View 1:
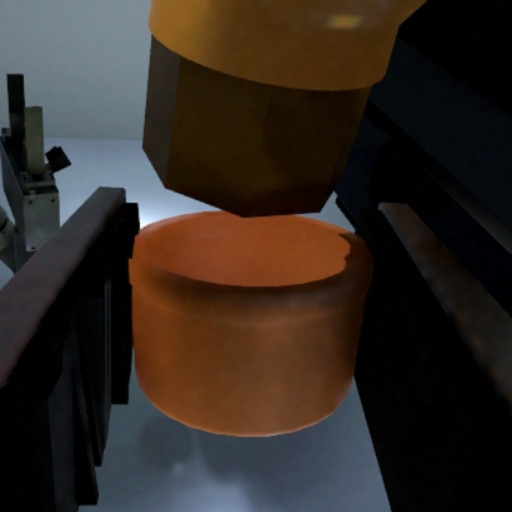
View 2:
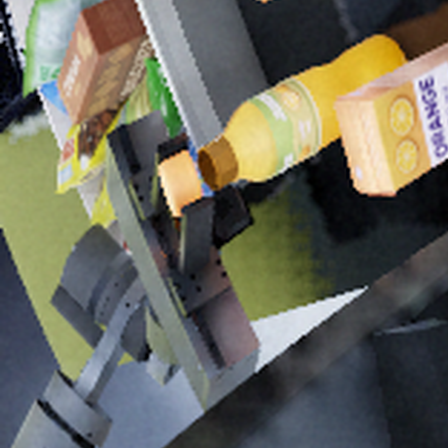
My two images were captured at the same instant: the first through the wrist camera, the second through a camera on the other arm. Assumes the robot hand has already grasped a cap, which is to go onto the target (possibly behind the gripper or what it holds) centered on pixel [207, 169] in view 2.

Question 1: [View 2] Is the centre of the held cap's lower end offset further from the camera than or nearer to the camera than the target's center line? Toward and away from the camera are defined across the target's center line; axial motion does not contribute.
further

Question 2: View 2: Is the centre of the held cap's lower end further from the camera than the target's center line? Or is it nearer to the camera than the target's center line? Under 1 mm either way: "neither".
further

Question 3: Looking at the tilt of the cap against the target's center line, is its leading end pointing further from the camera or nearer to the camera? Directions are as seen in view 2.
nearer

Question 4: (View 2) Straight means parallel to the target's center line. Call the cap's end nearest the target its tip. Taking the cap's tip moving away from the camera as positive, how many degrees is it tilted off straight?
-17°
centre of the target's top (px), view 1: (243, 164)
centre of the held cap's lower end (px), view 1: (248, 244)
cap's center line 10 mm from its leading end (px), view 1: (245, 315)
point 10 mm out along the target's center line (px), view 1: (229, 229)
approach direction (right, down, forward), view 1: [0.16, -0.75, -0.64]
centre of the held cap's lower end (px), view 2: (194, 177)
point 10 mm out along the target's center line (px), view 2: (195, 176)
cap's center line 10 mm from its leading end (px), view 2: (180, 184)
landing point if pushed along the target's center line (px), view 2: (202, 172)
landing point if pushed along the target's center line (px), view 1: (260, 196)

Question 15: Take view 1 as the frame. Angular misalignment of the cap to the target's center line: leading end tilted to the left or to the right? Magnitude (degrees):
10° left

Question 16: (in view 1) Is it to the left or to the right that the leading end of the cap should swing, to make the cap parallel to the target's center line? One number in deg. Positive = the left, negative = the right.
-10
